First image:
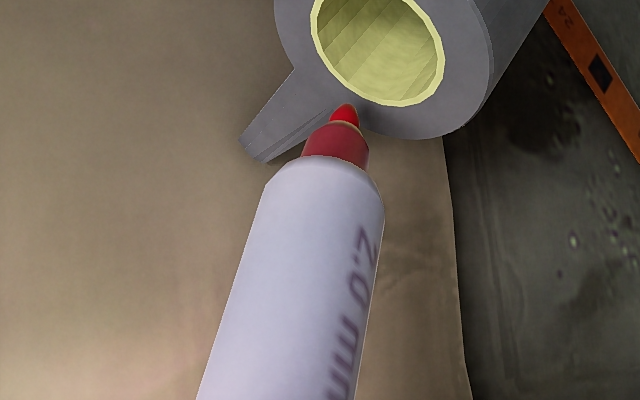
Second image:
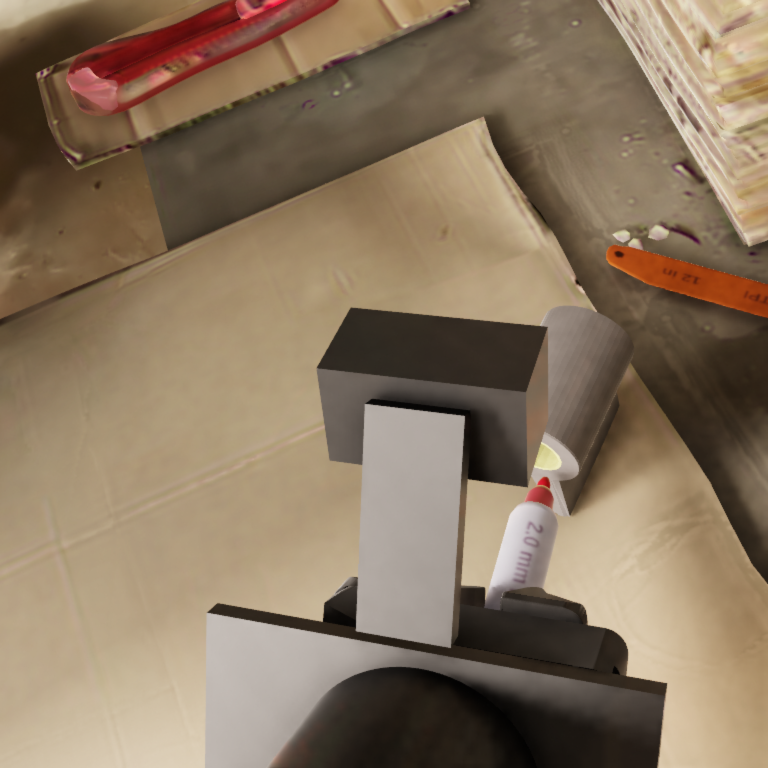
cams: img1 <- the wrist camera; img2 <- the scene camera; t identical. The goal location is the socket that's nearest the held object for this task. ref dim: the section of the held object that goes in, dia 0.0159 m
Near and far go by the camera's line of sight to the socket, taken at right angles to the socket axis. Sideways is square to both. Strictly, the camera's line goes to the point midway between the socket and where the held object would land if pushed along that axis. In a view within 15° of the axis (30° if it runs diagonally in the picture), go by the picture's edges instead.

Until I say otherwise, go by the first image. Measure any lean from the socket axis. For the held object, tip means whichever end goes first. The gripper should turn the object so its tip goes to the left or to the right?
So the tip goes to the right.
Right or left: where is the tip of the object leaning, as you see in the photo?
left
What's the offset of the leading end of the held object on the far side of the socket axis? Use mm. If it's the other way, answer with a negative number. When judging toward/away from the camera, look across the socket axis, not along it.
+9.8
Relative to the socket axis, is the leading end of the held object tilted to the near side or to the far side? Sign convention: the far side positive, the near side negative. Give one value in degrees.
+11
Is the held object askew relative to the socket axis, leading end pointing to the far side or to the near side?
Far side
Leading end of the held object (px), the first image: (347, 108)
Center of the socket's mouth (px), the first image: (375, 45)
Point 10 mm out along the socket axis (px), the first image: (339, 89)
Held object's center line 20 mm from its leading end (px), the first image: (322, 211)
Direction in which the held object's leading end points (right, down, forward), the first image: [0.19, -0.74, 0.65]
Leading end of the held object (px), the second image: (545, 478)
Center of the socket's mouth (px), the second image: (532, 452)
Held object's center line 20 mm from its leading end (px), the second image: (533, 523)
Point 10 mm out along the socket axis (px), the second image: (520, 477)
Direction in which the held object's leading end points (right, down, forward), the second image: [0.28, -0.67, 0.69]
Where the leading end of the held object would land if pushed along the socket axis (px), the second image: (549, 469)
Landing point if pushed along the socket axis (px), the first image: (358, 94)
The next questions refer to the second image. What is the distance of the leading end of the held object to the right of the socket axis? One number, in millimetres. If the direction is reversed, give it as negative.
+7.6
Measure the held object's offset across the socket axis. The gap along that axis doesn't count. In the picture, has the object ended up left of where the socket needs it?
No
